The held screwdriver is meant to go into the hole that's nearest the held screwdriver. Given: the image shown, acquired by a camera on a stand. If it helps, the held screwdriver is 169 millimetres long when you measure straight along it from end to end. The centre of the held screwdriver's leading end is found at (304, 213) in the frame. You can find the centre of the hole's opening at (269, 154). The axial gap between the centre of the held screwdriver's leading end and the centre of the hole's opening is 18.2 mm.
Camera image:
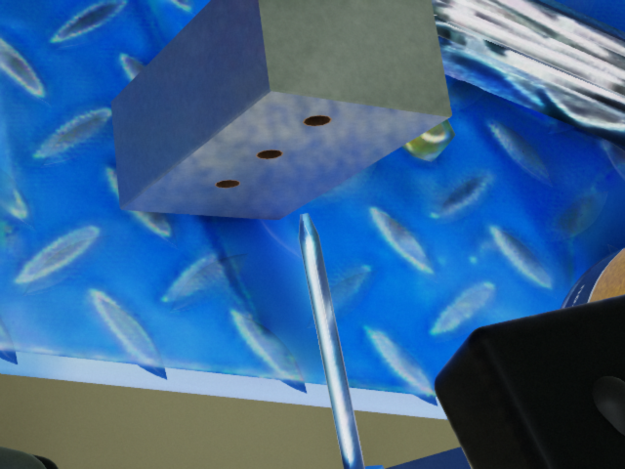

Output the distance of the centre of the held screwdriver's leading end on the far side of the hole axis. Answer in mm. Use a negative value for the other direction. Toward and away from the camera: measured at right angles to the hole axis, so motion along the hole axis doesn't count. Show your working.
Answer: Leading end at (304, 213), hole at (269, 154)
Gap along the axis ≈ 18.2 mm
Pushed straight in, it lands at (295, 152)
Its miss has a component of 1.4 px farther from the camera
Scale that way ≈ 1.26 px/mm
Offset = 1.4 / 1.26 = 1.1 mm
So: 1.1
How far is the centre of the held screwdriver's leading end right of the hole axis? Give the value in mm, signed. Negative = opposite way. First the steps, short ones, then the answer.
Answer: Leading end at (304, 213), hole at (269, 154)
Gap along the axis ≈ 18.2 mm
Pushed straight in, it lands at (295, 152)
Its miss has a component of 26.3 px right
Scale that way ≈ 3.56 px/mm
Offset = 26.3 / 3.56 = 7.4 mm
So: 7.4
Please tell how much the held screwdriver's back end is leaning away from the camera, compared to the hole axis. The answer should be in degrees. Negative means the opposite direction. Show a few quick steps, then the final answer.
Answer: If it were straight, the held screwdriver would be seen about 73° from end-on
It's seen about 84° from end-on
Its back end leans 84 - 73 = 11° farther from the camera, so its leading end points closer to the camera
So: 11
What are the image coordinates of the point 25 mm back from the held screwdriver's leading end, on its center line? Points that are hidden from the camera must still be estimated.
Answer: (322, 302)
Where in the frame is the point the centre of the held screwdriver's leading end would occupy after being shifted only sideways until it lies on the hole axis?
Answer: (277, 216)
